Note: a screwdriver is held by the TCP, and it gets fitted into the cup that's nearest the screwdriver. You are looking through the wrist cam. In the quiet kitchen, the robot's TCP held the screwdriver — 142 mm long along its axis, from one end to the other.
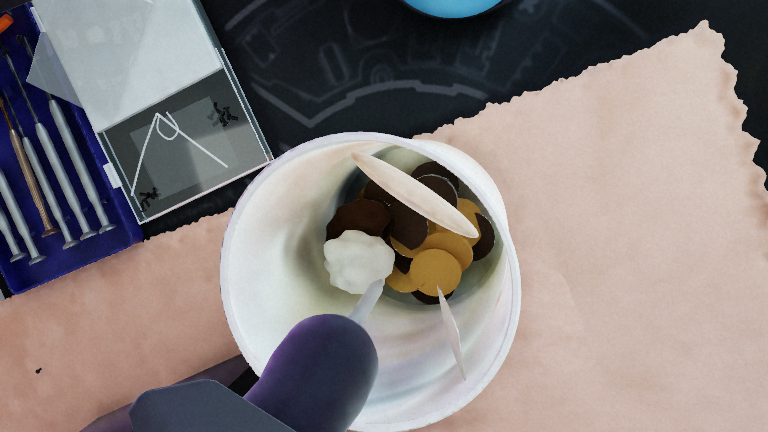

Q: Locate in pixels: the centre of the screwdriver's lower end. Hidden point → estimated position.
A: x=381, y=280
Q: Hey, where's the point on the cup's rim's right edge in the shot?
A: x=513, y=297
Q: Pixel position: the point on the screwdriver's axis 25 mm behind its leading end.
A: x=362, y=309
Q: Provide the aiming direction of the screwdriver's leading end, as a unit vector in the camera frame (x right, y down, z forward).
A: [0.18, -0.21, 0.96]
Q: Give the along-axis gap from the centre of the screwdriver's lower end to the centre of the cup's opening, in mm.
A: 11.7 mm
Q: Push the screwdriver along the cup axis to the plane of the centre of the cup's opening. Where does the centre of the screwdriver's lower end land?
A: x=389, y=270
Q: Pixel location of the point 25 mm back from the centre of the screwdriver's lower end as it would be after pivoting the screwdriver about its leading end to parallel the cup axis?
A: x=359, y=306
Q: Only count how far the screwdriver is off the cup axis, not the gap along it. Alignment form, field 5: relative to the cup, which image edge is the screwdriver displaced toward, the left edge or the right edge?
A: Right edge
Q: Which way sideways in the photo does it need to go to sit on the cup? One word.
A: left
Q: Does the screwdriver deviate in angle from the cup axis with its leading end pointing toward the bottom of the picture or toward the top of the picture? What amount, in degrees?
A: Up, 2°
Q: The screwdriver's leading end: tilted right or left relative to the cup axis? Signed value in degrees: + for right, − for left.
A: -2
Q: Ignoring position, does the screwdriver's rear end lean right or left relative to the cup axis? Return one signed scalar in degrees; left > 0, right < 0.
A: -2
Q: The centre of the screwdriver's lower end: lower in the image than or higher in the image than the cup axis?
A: Higher
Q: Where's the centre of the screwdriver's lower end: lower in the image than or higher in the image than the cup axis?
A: Higher
